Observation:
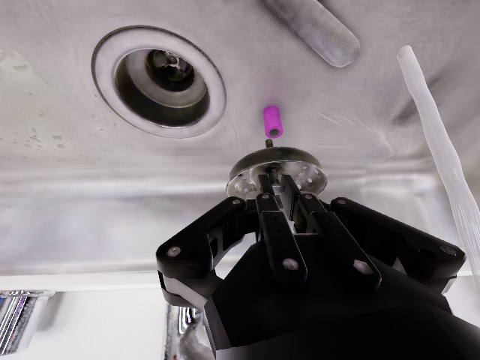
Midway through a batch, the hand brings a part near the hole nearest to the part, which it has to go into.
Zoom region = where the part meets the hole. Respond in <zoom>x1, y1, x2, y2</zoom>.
<zoom>240, 90, 340, 190</zoom>
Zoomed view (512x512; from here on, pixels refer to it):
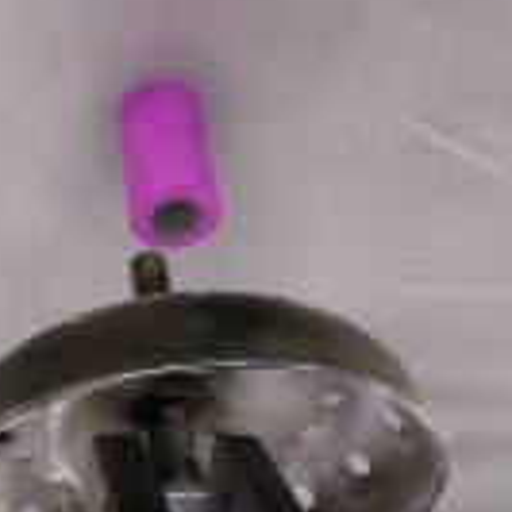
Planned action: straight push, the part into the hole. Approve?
Not yet. Shift the part 6.2 mm right and 1.7 mm to the far side. Then guide it straight in.
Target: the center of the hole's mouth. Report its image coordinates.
(176, 218)
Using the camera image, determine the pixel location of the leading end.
(147, 259)
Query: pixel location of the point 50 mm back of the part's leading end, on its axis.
(181, 504)
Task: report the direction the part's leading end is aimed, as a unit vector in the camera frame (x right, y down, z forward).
[-0.03, -0.86, 0.51]
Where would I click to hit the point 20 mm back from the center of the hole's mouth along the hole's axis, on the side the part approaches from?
(190, 303)
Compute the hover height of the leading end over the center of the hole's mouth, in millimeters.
10.0 mm
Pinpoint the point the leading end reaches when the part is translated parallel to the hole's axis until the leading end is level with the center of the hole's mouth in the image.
(141, 218)
